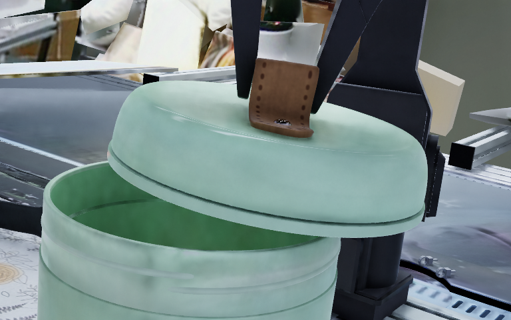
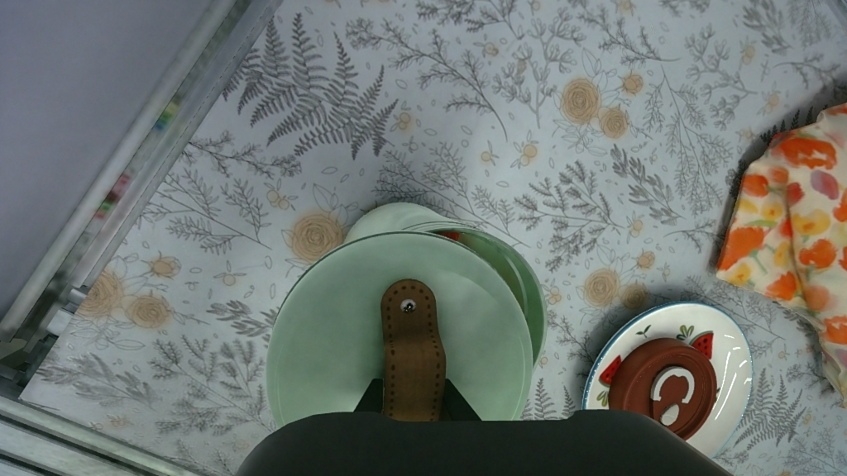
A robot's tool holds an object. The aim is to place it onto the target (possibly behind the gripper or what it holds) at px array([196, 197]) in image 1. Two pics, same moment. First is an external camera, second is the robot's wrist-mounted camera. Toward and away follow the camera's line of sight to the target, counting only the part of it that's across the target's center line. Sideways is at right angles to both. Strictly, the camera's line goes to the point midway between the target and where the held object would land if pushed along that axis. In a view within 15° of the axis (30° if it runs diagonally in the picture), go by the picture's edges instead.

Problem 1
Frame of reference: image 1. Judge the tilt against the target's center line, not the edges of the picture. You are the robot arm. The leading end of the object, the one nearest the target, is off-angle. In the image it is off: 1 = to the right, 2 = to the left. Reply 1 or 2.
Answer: 2
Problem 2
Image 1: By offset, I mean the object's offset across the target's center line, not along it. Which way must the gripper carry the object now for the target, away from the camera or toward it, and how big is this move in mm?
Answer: Toward the camera, 4 mm.
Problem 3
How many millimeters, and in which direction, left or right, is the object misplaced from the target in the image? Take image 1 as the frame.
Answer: 24 mm, right
